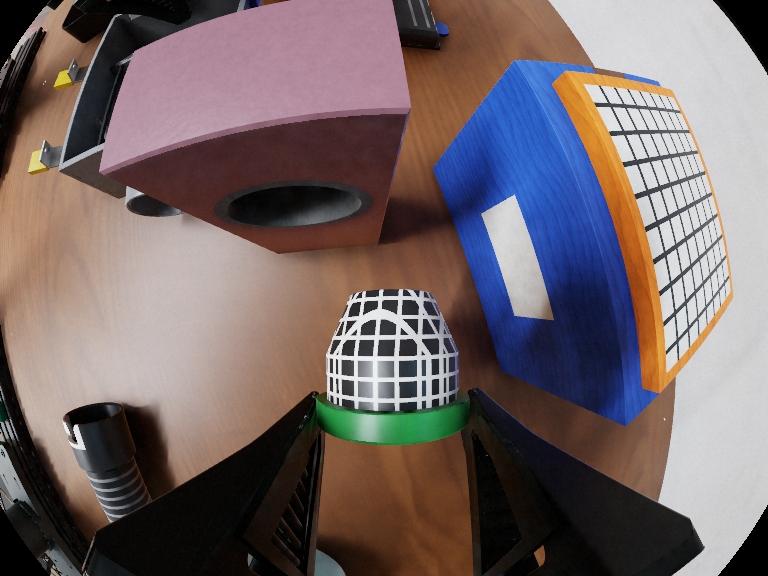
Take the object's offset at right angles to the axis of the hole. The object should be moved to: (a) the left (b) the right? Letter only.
a

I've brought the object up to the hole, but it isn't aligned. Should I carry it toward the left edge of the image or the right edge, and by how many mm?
The left edge, 29 mm

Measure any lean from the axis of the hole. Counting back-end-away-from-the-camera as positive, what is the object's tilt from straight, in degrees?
-8 degrees

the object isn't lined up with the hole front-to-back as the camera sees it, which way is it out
forward, toward the camera

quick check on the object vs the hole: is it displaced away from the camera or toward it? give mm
toward the camera, 6 mm

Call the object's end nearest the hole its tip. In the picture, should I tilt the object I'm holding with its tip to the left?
Yes

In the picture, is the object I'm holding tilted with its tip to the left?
No
